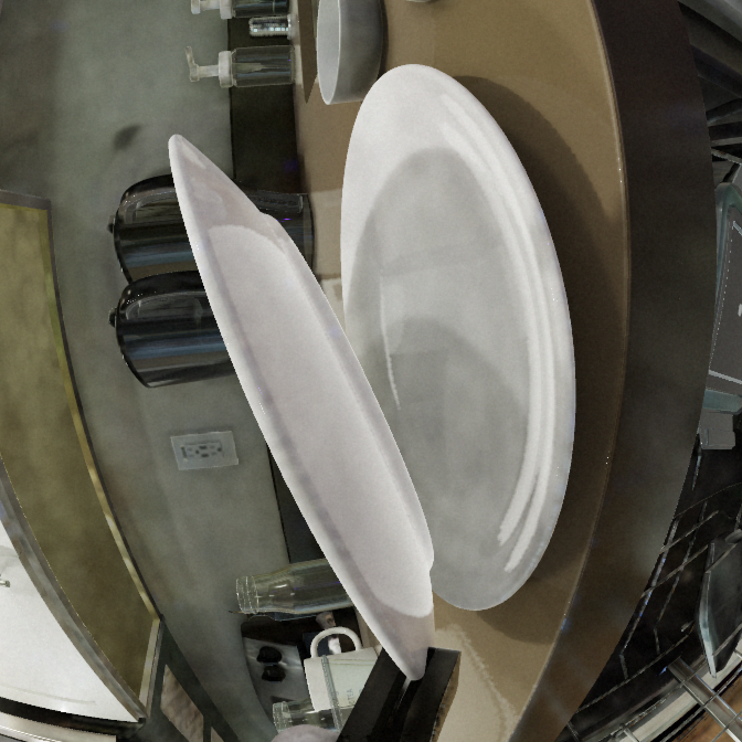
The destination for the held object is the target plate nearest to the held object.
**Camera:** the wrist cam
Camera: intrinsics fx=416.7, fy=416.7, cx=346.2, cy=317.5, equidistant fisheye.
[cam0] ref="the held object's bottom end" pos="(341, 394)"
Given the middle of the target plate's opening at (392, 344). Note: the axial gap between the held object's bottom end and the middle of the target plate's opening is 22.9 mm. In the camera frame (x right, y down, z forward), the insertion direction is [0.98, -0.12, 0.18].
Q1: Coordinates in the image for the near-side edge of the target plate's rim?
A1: (541, 293)
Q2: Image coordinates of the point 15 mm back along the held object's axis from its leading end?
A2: (303, 411)
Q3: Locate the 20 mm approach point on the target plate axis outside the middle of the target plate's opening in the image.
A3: (341, 351)
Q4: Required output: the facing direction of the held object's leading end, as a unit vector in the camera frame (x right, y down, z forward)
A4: [0.90, -0.39, 0.18]
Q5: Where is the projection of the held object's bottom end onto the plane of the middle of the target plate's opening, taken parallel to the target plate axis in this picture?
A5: (401, 384)
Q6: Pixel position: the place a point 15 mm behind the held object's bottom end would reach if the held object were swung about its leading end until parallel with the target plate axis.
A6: (300, 399)
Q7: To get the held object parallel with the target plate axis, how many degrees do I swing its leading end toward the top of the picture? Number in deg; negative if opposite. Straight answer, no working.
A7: -17
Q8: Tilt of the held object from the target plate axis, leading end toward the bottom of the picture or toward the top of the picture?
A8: Up
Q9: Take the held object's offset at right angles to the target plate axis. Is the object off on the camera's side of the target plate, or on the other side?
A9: the camera's side
